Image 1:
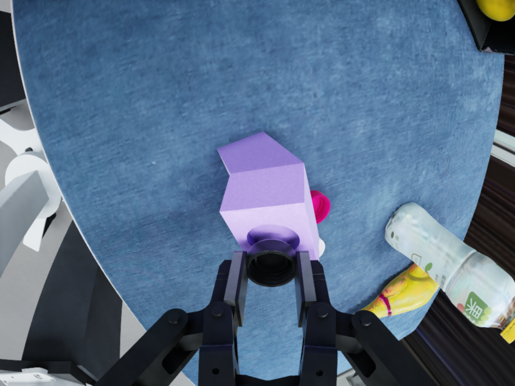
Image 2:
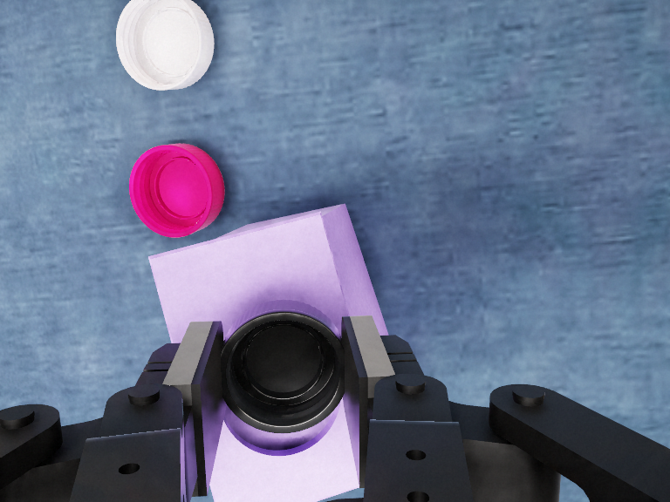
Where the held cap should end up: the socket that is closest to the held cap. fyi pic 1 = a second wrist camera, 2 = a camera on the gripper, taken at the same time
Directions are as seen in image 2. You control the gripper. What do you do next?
Swing the held cap's back end 4 degrees to the right and 17 degrees toward the top of the picture, pivoting on its leading end. Move the held cap 10 mm toward the bottom of the picture. Then guide it straight in.
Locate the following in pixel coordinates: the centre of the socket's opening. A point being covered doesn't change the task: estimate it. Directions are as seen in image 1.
(273, 240)
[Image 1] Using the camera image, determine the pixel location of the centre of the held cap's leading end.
(271, 257)
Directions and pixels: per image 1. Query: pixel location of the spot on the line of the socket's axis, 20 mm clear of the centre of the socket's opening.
(269, 272)
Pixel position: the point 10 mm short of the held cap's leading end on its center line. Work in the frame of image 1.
(271, 269)
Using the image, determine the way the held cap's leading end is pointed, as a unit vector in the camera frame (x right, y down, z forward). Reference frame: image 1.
[0.06, -0.48, 0.87]
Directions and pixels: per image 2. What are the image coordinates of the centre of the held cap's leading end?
(283, 356)
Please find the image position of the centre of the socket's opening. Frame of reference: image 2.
(280, 393)
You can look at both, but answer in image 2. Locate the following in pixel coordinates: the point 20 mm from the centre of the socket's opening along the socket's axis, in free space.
(286, 407)
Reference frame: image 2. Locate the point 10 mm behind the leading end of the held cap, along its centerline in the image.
(283, 373)
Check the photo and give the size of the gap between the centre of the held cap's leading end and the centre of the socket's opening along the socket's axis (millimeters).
6 mm
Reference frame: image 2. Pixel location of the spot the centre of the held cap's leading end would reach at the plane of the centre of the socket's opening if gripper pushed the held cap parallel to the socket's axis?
(282, 354)
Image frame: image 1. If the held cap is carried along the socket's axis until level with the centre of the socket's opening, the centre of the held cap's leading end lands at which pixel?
(272, 249)
